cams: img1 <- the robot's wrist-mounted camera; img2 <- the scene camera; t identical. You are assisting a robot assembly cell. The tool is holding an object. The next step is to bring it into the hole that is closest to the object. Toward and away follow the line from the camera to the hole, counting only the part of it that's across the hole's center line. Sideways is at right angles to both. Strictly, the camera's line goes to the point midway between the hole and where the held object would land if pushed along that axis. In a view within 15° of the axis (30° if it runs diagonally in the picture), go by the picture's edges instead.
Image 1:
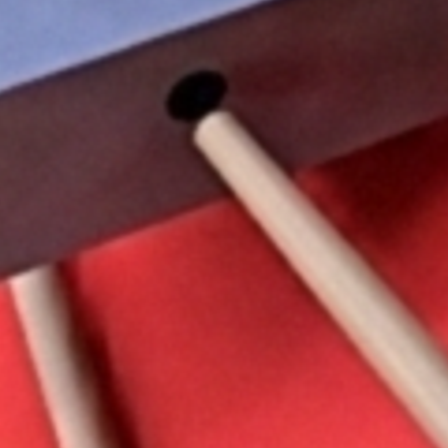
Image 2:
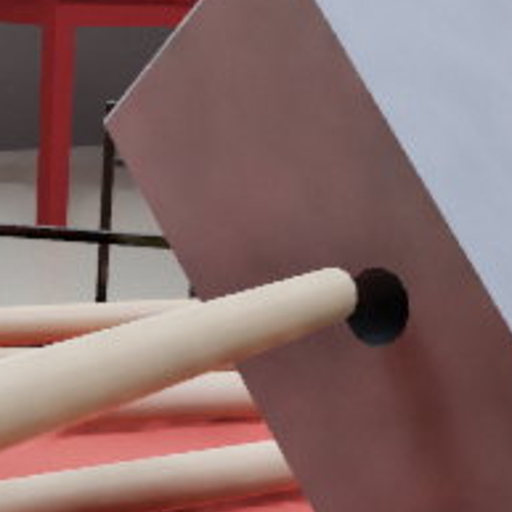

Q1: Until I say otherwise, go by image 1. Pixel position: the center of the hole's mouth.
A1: (196, 96)
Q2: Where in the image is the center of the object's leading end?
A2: (211, 126)
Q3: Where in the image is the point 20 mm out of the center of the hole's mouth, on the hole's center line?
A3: (288, 238)
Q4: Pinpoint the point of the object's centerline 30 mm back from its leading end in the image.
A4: (394, 342)
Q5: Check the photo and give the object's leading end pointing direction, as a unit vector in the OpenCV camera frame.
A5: [-0.53, -0.56, 0.64]
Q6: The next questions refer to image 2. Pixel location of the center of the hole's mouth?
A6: (376, 307)
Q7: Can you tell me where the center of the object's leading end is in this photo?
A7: (338, 293)
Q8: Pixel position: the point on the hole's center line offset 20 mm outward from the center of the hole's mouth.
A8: (206, 338)
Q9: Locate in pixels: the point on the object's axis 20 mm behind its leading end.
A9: (172, 348)
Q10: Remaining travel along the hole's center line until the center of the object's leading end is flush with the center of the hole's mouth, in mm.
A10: 6 mm
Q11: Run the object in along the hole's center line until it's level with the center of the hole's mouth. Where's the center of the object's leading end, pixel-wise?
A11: (384, 285)
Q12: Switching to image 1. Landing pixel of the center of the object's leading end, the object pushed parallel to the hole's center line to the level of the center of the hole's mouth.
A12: (186, 86)
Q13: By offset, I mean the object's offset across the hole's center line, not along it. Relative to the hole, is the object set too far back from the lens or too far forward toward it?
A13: Too far forward toward the lens, 2 mm.
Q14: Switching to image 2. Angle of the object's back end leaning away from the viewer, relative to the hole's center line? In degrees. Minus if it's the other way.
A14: -3
